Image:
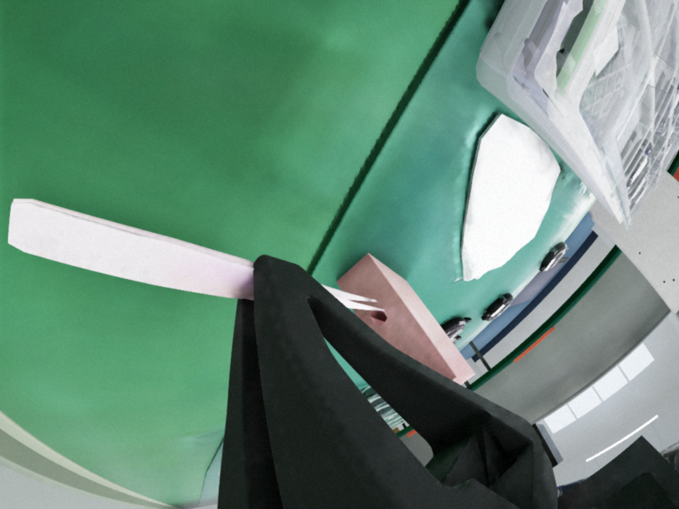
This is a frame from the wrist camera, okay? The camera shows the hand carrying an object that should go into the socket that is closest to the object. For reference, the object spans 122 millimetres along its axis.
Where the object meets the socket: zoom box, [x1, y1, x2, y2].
[330, 270, 430, 370]
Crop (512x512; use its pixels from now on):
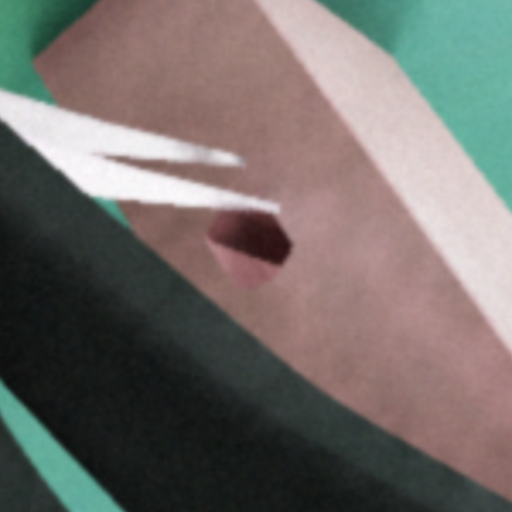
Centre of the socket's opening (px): (248, 242)
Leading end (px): (258, 185)
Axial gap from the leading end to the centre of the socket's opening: 1.0 mm
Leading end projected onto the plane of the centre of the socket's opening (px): (264, 187)
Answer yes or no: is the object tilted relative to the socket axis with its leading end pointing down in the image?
No
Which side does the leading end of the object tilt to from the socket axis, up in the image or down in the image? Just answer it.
Up
